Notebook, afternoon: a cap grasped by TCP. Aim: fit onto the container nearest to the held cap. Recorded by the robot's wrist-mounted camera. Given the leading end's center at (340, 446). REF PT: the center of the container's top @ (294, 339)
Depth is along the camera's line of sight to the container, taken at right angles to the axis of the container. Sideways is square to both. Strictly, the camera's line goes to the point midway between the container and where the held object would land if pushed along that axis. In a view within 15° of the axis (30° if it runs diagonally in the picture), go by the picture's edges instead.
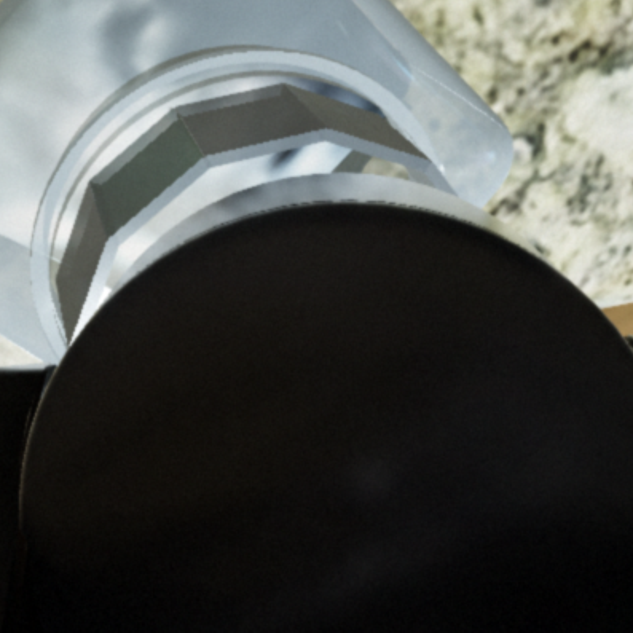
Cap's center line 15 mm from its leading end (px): (345, 512)
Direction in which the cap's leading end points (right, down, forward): [0.01, -0.19, 0.98]
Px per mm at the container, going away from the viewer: 7.3
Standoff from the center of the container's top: 15 mm
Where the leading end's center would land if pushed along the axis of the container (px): (296, 366)

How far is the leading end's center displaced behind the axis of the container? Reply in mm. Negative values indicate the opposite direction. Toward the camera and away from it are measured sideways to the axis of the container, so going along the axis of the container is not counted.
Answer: 4

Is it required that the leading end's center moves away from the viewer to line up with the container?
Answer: No

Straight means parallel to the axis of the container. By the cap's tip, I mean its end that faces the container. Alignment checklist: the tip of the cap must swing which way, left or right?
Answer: left

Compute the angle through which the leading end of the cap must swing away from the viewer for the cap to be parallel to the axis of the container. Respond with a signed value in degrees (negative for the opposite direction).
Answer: -22

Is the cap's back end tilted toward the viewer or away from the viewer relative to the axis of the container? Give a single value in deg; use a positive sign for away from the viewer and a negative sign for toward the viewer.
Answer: -22
